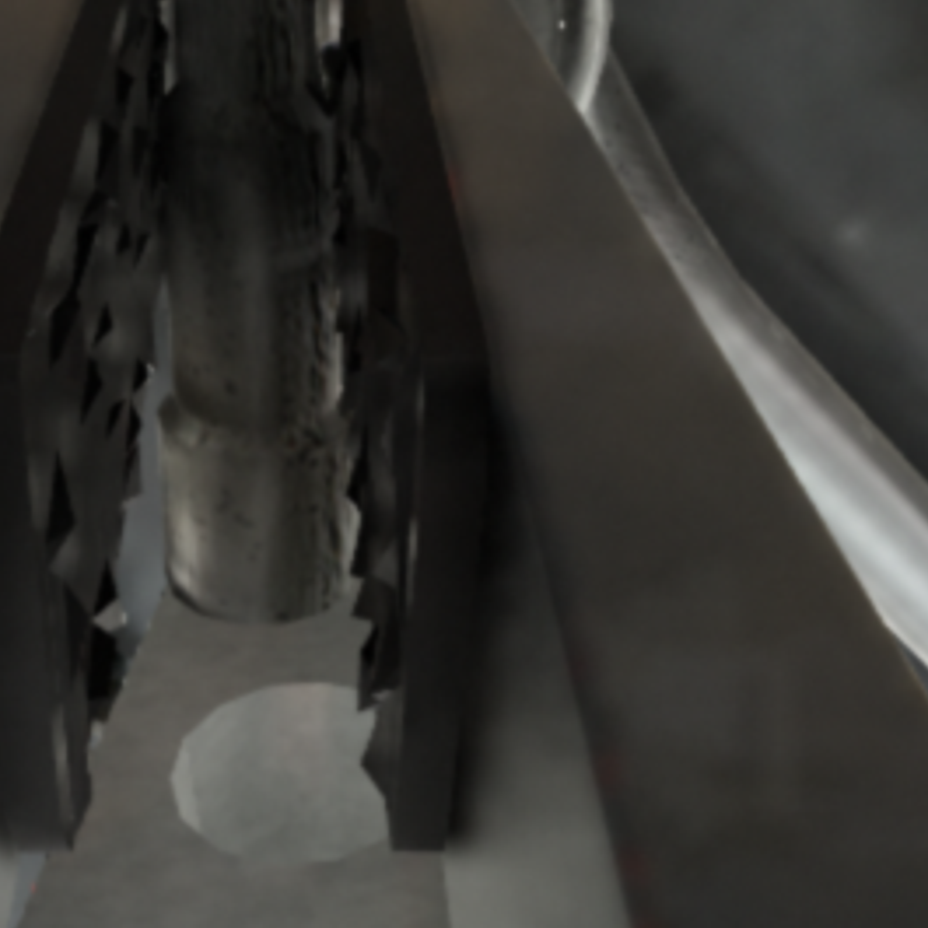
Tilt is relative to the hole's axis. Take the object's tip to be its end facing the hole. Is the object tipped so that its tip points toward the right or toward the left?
Its tip points toward the left.

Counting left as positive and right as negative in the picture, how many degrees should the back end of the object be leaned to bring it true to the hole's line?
4.1°

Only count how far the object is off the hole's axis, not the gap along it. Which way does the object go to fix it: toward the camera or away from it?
Toward the camera, 5 mm.

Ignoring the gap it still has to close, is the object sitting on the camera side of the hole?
No

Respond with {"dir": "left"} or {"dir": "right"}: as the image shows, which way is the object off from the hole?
{"dir": "left"}
